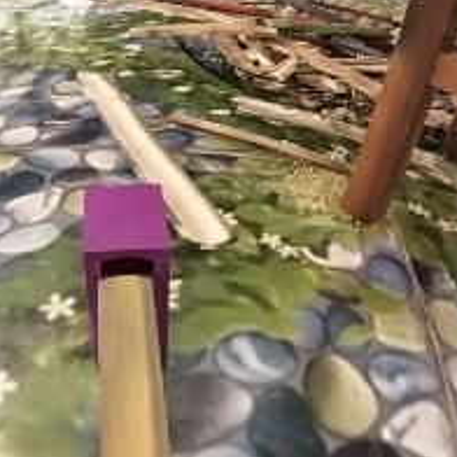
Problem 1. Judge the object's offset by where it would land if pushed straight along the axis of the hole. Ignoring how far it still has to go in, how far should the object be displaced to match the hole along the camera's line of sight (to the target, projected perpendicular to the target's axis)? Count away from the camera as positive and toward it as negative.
+3.8 mm

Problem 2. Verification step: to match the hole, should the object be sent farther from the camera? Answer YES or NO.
YES

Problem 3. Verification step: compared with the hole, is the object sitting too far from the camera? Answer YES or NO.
NO
